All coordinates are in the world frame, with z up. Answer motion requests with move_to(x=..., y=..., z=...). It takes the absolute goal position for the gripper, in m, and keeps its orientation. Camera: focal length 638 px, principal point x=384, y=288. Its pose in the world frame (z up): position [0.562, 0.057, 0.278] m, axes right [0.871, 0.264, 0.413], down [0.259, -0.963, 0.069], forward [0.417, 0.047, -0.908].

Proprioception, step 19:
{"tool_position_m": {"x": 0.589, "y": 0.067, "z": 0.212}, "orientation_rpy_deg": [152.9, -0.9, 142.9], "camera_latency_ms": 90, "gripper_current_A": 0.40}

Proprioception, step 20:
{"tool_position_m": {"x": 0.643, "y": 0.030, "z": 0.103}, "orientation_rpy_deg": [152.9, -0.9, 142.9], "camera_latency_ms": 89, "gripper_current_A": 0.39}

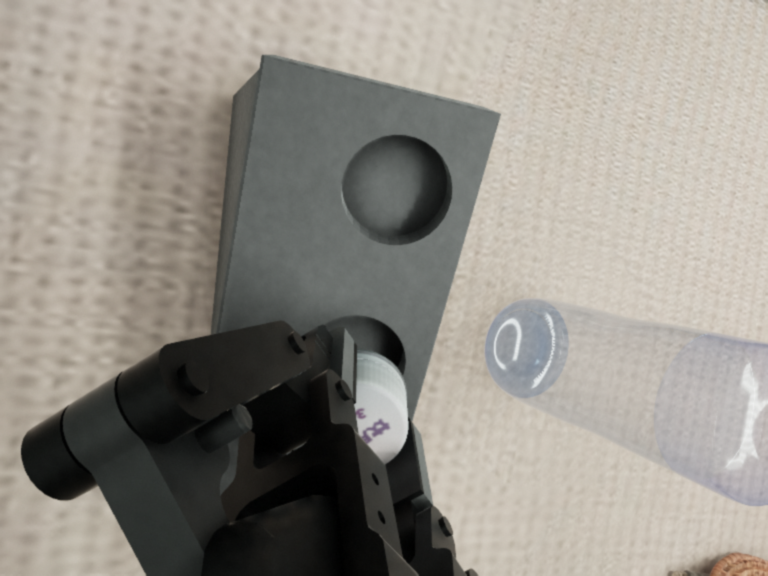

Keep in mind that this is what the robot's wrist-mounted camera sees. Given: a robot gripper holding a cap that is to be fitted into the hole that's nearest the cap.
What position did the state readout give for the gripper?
{"x": 0.643, "y": 0.030, "z": 0.103}
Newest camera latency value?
89 ms
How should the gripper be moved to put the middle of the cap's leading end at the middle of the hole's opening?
move_to(x=0.648, y=0.038, z=0.084)
